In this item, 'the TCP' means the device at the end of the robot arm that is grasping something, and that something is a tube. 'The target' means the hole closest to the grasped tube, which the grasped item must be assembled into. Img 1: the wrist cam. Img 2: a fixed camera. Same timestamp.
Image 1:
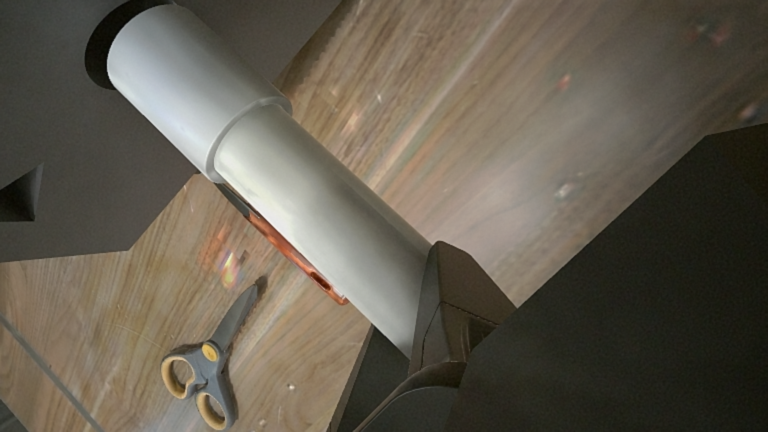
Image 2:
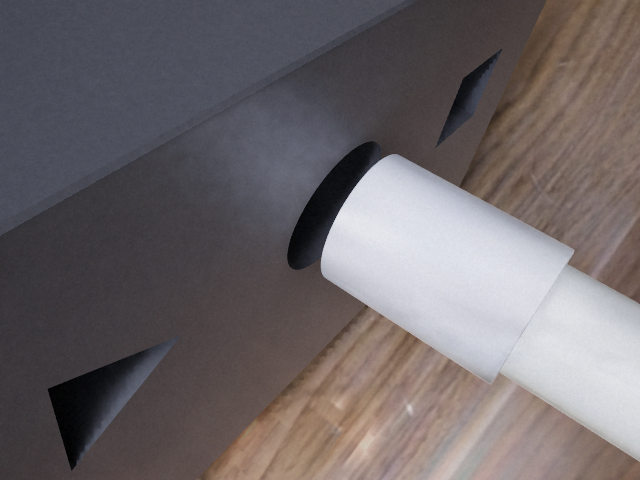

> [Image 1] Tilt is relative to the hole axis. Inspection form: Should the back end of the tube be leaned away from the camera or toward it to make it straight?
The back end should be leaned 4° away from the camera.

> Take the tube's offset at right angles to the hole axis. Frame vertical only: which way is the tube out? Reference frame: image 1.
Toward the top

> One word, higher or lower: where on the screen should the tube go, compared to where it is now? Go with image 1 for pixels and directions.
lower

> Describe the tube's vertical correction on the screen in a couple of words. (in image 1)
Move it down
